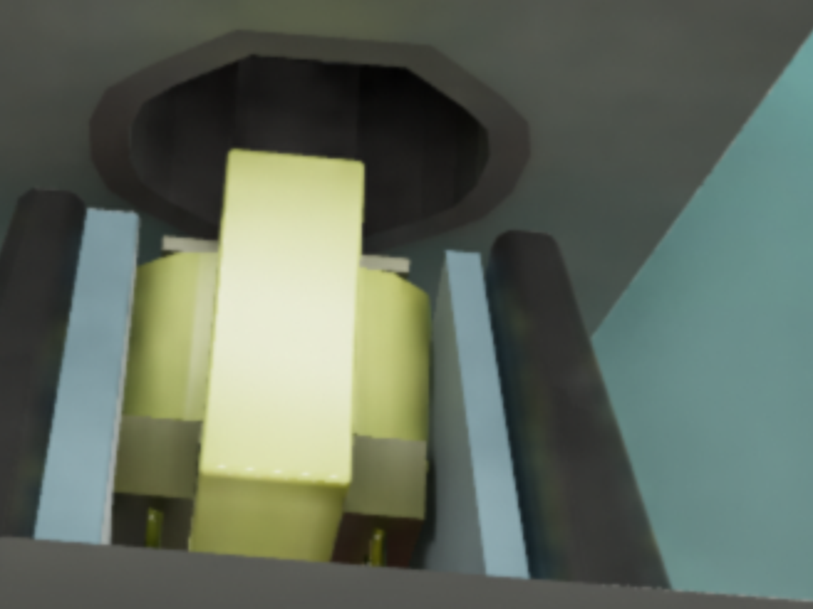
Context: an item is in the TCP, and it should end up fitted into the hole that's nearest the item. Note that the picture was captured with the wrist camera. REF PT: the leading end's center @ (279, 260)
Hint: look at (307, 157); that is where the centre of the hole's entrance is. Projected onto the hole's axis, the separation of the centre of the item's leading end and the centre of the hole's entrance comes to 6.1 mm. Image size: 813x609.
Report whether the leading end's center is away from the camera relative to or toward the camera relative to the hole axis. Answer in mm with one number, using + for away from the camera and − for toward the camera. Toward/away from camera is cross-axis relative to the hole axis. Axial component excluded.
3
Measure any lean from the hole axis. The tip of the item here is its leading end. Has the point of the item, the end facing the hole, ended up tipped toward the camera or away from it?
Away from it
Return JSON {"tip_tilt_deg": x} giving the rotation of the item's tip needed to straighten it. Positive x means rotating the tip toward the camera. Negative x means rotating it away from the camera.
{"tip_tilt_deg": 11}
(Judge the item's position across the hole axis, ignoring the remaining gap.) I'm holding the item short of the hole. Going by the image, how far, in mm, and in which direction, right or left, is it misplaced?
1 mm, left
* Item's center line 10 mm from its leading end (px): (269, 403)
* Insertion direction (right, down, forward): [0.05, -0.91, 0.41]
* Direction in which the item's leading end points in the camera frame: [0.05, -0.82, 0.57]
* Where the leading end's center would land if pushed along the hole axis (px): (284, 171)
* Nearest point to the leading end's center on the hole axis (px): (302, 247)
